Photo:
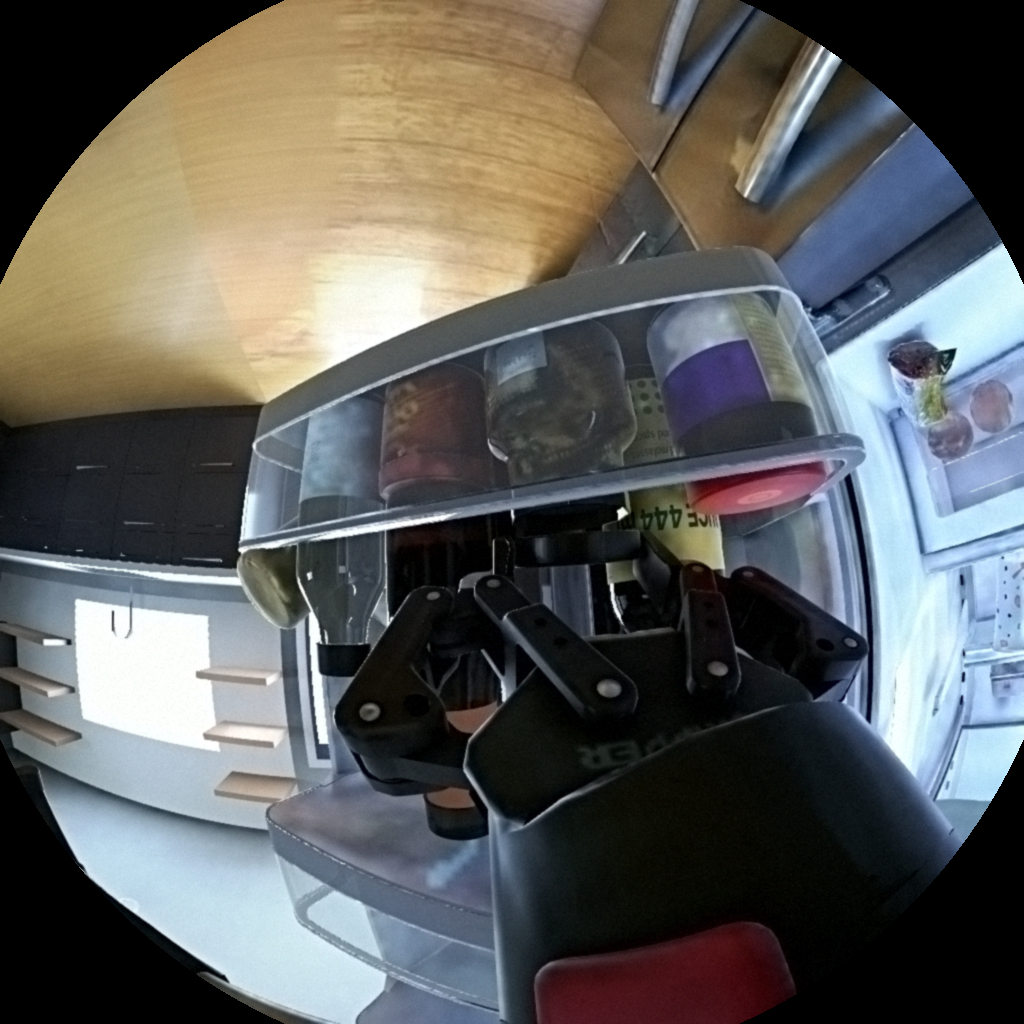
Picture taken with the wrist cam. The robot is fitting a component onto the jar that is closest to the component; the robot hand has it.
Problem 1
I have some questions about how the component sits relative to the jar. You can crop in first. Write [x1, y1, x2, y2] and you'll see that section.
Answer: [450, 400, 700, 650]
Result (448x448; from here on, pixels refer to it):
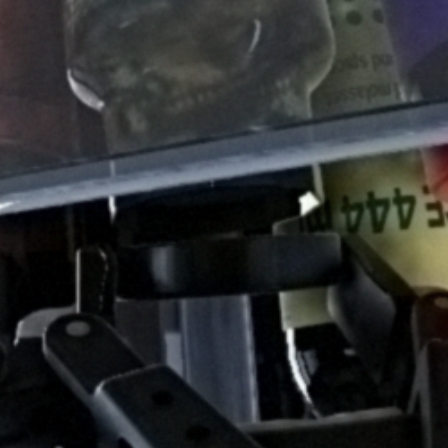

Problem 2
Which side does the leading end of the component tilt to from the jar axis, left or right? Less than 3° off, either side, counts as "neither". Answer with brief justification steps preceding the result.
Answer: Leading end at (219, 243)
10 mm back along its center line: (222, 284)
If it were straight, that would be at (223, 284)
The difference has a component of 0.6 px left
At about 4.1 px/mm, that's 0.6 / 4.1 = 0.1 mm
Its back end leans asin(0.1 / 10) = 1° that way, so its leading end points right
Final answer: neither

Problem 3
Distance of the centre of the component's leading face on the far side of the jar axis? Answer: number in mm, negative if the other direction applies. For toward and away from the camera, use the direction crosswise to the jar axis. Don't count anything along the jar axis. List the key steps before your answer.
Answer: Leading end at (219, 243), jar at (217, 214)
Gap along the axis ≈ 6.8 mm
Pushed straight on, it lands at (217, 216)
Its miss has a component of 2.0 px farther from the camera
Scale that way ≈ 0.86 px/mm
Offset = 2.0 / 0.86 = 2.3 mm
Final answer: 2.3

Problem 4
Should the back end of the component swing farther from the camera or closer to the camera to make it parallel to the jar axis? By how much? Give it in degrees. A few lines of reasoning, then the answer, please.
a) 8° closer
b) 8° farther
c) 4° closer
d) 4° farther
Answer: If it were straight, the component would be seen about 80° from end-on
It's seen about 88° from end-on
Its back end leans 88 - 80 = 8° farther from the camera, so its leading end points closer to the camera
Final answer: a

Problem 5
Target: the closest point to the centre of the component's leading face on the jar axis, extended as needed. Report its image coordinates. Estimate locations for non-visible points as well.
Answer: (219, 242)
